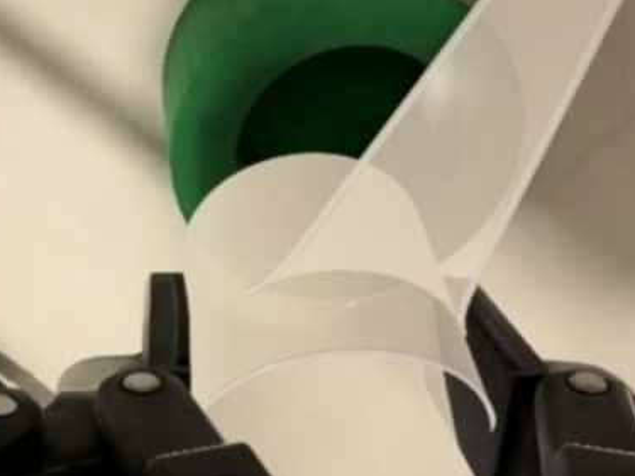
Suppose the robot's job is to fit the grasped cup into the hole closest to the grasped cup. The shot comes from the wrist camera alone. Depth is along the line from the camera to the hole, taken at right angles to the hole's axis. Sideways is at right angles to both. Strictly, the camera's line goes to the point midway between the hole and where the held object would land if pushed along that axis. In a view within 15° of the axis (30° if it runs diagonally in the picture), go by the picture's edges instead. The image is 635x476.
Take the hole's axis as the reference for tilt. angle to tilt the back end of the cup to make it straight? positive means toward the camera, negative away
+8.9°
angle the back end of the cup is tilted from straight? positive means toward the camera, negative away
-8.9°
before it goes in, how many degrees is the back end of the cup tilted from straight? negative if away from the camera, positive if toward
-8.9°
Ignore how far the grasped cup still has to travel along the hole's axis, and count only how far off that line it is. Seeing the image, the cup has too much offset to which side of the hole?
The left
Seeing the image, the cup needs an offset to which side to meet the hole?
The right
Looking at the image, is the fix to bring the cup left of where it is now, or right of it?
The fix is to bring it right.
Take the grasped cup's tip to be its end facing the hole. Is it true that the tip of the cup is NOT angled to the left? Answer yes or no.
yes
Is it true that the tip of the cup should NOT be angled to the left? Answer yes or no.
no
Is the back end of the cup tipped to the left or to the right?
left
